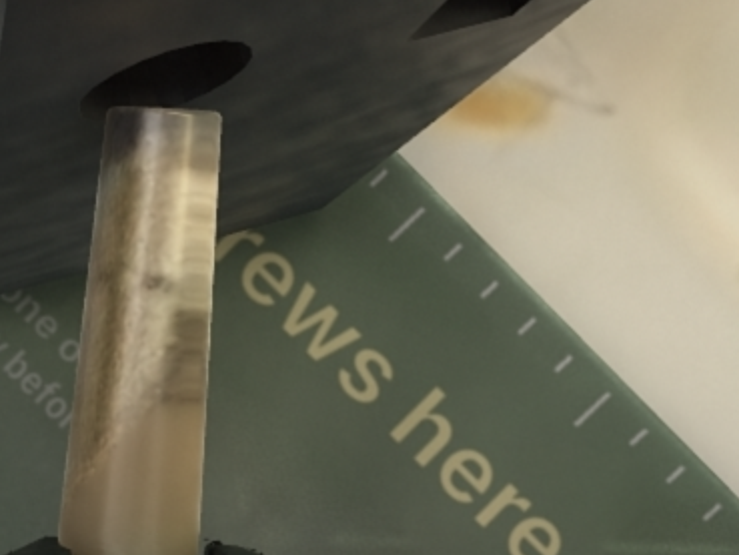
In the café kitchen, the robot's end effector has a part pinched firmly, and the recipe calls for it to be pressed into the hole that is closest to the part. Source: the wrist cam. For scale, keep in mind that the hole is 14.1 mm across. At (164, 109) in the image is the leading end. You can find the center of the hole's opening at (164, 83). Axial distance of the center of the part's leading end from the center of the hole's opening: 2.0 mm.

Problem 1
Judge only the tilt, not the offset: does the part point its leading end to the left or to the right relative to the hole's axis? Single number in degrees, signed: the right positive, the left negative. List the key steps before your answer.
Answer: Leading end at (164, 109)
30 mm back along its center line: (133, 472)
If it were straight, that would be at (262, 474)
The difference has a component of 128.0 px to the left
At about 12.06 px/mm, that's 128.0 / 12.06 = 10.6 mm
Its tail end leans asin(10.6 / 30) = 21° that way, so its leading end points to the right
So: 21

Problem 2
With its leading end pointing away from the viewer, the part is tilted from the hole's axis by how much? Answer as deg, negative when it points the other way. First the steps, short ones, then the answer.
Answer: If it were straight, the part would be seen about 74° from end-on
It's seen about 88° from end-on
Its tail end leans 88 - 74 = 14° away from the viewer, so its leading end points toward the viewer
So: -14
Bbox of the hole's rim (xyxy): [78, 41, 251, 121]
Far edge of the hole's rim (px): (170, 108)
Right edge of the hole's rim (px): (253, 52)
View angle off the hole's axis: 73°
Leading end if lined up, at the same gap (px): (170, 108)
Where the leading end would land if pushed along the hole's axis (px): (157, 85)
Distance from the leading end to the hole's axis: 0.6 mm
